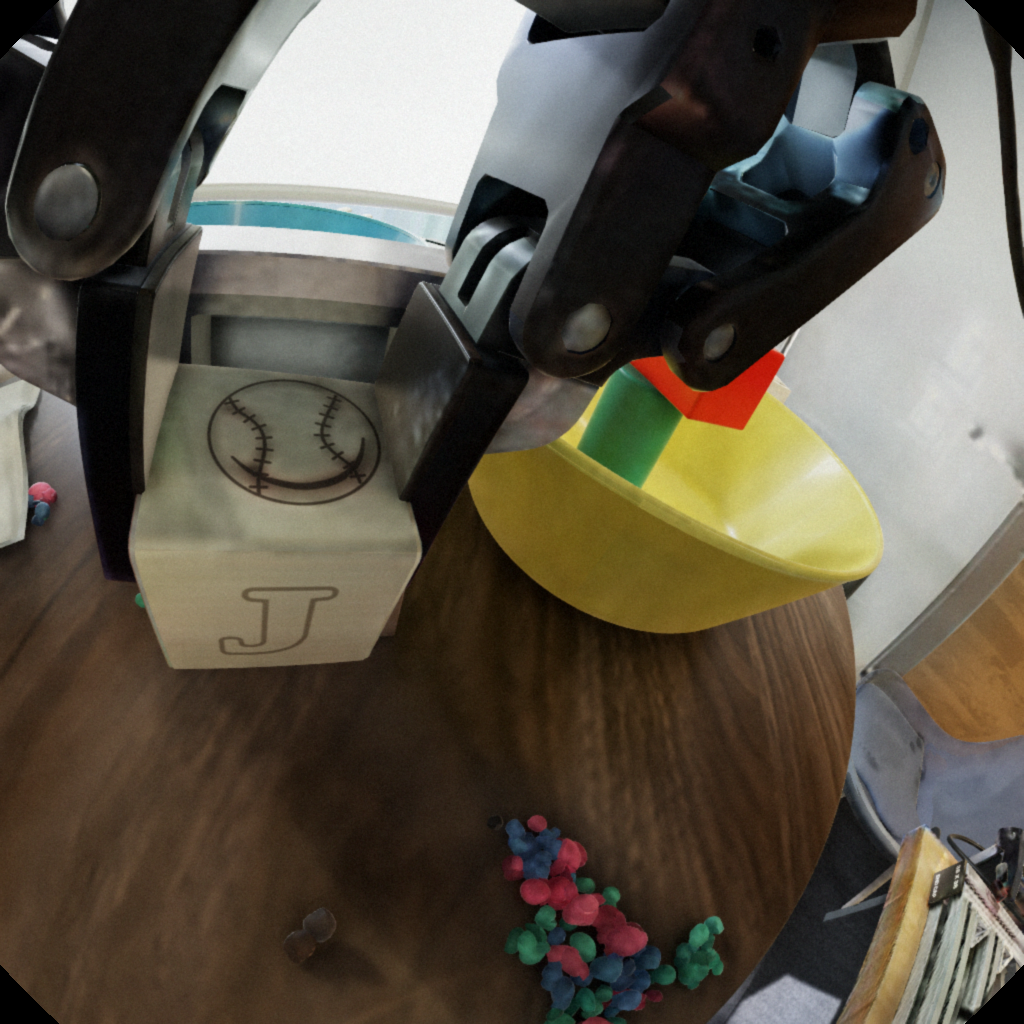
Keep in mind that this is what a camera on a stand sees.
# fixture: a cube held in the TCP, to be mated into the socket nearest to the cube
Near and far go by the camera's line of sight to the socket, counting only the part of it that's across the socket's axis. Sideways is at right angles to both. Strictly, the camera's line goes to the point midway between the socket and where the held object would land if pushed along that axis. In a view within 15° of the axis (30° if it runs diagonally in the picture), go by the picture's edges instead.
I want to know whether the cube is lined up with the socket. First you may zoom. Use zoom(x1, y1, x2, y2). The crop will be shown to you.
zoom(100, 190, 580, 670)
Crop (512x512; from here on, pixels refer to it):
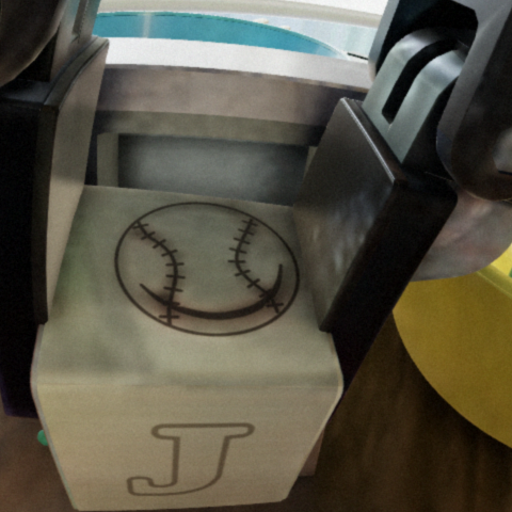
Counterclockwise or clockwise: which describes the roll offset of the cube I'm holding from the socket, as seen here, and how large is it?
Clockwise, 6°.
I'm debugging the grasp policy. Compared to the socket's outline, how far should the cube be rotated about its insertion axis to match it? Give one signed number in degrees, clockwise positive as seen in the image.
-6°
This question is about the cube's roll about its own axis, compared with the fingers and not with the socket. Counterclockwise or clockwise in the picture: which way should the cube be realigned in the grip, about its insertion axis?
clockwise
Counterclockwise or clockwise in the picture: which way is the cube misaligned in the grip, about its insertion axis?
counterclockwise
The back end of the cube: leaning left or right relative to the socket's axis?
Right
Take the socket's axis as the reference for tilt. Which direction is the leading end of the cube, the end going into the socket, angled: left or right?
left
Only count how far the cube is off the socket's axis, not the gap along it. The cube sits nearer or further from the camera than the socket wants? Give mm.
Further, 3 mm.
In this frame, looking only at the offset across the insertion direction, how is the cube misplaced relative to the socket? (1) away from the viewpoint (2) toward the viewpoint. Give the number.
1
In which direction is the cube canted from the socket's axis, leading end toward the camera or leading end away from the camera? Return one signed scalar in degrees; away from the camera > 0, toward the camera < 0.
-8
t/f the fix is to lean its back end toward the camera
true
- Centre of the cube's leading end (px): (177, 274)
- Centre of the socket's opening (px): (204, 239)
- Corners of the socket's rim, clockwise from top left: (97, 132), (329, 147), (293, 322), (109, 320)
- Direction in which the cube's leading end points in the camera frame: [-0.33, -0.78, 0.53]
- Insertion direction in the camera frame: [-0.32, -0.69, 0.65]
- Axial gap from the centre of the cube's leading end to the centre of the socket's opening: 5 mm
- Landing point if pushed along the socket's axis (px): (179, 254)
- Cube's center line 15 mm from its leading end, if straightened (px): (170, 345)
